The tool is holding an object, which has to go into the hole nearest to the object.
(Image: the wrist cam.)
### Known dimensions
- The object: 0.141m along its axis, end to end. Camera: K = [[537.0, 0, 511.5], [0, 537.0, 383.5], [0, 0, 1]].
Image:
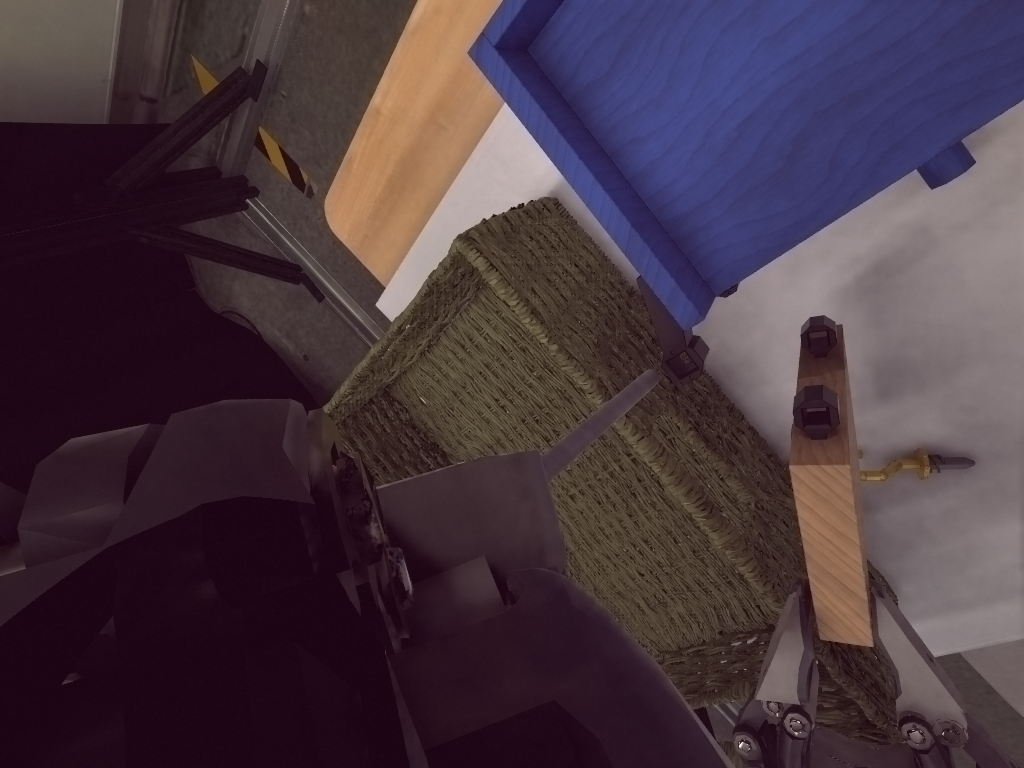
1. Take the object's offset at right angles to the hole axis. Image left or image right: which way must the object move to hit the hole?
Image right
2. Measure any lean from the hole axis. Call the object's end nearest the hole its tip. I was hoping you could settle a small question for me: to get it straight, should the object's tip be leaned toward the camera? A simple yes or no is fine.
Yes
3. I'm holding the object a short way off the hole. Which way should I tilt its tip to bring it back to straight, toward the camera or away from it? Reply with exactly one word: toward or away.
toward
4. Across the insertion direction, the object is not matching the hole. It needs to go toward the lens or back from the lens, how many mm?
Toward the lens, 6 mm.
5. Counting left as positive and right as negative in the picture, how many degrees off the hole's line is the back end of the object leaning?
8°
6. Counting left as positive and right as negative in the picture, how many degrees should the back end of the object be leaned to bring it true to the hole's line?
-8°
